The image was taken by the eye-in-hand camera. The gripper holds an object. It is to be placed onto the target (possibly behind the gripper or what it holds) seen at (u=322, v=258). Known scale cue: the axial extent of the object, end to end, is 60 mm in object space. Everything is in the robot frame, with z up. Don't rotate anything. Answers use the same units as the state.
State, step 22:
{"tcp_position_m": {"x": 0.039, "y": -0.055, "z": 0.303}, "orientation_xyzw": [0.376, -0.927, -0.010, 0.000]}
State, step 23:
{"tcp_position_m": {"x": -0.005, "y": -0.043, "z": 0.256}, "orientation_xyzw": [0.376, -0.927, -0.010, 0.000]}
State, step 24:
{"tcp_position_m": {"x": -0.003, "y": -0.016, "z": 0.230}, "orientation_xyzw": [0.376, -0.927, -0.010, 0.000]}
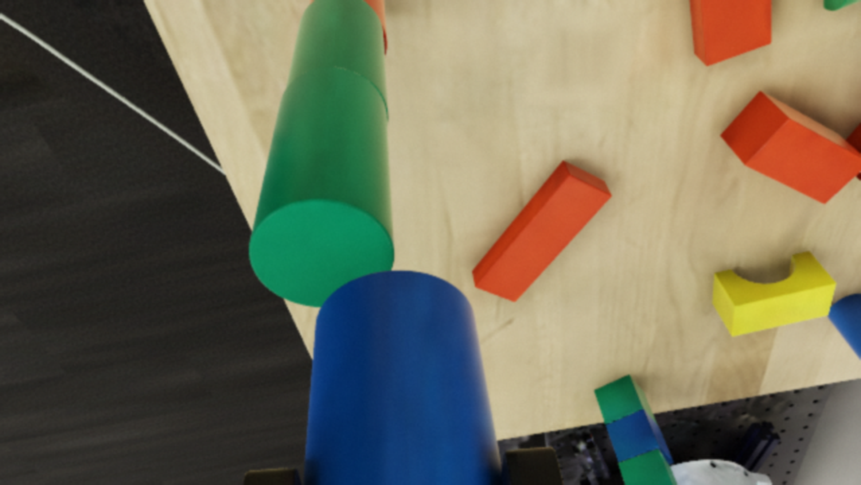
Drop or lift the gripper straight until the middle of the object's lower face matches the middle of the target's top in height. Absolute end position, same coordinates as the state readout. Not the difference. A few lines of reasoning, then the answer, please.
Now at {"x": -0.003, "y": -0.016, "z": 0.230}
Move by {"x": 0.000, "y": 0.000, "z": -0.018}
x: -0.003 + 0.000 = -0.003
y: -0.016 + 0.000 = -0.016
z: 0.230 - 0.018 = 0.212
Answer: {"x": -0.003, "y": -0.016, "z": 0.212}
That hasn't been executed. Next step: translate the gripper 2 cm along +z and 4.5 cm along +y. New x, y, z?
{"x": -0.003, "y": 0.029, "z": 0.250}
